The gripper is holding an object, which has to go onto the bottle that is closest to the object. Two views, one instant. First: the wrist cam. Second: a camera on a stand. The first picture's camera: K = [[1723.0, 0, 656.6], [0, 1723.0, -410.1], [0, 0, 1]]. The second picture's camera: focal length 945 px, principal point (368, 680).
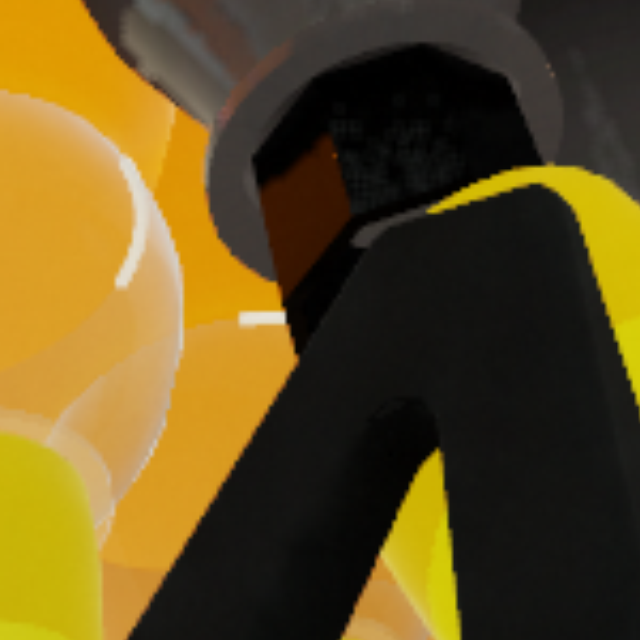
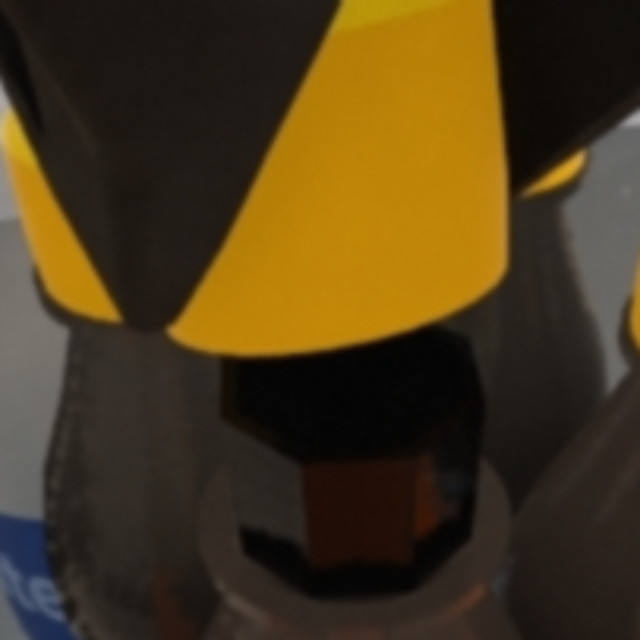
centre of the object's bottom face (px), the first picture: (494, 338)
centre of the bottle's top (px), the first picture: (432, 295)
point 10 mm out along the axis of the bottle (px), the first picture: (465, 403)
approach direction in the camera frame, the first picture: [-0.34, -0.43, 0.84]
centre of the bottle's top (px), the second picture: (349, 377)
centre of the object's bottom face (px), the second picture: (333, 285)
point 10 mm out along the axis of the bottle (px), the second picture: (345, 262)
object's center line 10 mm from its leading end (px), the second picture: (308, 146)
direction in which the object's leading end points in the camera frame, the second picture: [0.16, 0.76, 0.63]
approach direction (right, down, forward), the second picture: [0.01, 0.60, 0.80]
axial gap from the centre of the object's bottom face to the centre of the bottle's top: 6.3 mm
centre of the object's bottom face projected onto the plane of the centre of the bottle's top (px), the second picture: (337, 355)
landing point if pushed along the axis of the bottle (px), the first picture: (472, 273)
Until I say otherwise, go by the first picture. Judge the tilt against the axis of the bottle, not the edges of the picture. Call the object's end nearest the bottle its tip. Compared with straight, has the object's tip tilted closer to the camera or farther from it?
Farther from the camera.
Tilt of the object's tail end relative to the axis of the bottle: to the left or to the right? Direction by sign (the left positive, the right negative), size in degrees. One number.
-14
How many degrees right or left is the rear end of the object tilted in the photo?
14° right.
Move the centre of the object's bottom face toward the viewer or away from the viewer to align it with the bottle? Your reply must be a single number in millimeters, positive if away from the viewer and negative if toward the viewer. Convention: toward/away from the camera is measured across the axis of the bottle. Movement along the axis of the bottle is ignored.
0.6
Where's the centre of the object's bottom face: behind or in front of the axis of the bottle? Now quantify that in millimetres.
in front, 0.6 mm
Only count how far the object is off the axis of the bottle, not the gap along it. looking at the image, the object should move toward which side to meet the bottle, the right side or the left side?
the left side
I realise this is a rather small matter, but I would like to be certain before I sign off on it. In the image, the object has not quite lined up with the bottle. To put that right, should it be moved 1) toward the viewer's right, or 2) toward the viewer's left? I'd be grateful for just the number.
2
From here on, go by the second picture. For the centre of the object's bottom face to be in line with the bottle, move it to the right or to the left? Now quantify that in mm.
right, 0.9 mm
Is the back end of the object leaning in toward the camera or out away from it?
away
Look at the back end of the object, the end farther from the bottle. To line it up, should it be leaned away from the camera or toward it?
Toward it
